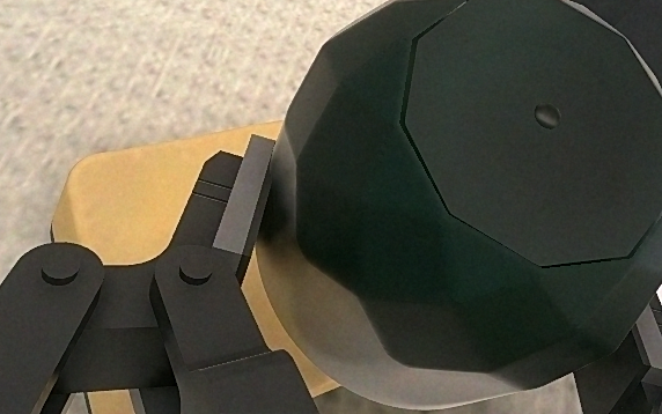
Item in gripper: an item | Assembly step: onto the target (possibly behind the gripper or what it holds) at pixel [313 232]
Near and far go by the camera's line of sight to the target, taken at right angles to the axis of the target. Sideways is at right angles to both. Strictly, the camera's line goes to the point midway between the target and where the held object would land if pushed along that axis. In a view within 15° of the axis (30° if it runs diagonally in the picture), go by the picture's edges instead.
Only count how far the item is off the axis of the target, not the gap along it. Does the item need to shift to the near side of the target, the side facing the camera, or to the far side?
far
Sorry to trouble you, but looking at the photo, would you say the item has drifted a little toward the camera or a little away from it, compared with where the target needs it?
toward
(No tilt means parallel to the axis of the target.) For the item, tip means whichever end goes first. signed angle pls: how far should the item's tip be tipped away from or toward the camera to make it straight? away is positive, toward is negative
-15°
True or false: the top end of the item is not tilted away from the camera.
True
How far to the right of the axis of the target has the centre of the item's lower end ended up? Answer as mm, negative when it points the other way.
19.1
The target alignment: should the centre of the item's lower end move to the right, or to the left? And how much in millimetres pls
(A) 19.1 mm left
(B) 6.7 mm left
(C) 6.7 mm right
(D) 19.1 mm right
A
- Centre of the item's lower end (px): [420, 225]
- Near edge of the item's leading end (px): [310, 362]
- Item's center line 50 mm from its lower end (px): [504, 150]
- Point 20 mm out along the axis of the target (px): [338, 198]
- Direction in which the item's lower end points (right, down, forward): [-0.26, 0.47, 0.84]
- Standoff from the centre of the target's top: 37.0 mm
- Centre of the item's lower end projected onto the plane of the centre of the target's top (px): [361, 285]
